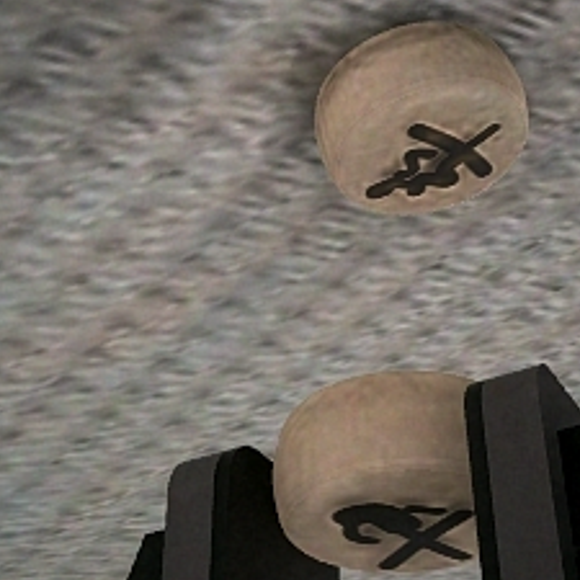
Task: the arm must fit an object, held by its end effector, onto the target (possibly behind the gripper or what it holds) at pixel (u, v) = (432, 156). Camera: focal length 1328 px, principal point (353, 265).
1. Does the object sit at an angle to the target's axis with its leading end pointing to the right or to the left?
right
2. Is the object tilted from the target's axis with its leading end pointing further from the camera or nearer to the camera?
further
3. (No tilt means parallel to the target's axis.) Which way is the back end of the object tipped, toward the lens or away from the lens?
Toward the lens
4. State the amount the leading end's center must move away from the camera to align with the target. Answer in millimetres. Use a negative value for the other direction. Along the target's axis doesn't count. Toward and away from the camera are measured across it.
6.0
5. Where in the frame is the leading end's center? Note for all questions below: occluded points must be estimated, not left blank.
(401, 426)
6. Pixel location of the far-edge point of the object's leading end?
(420, 479)
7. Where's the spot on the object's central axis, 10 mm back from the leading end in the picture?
(406, 520)
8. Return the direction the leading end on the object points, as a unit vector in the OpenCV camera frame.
[-0.03, -0.81, 0.58]
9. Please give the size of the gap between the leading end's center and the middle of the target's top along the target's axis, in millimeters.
35.3
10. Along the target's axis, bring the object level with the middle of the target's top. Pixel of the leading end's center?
(324, 156)
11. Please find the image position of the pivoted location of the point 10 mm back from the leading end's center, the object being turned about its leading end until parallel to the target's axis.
(427, 518)
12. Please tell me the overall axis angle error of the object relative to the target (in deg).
11
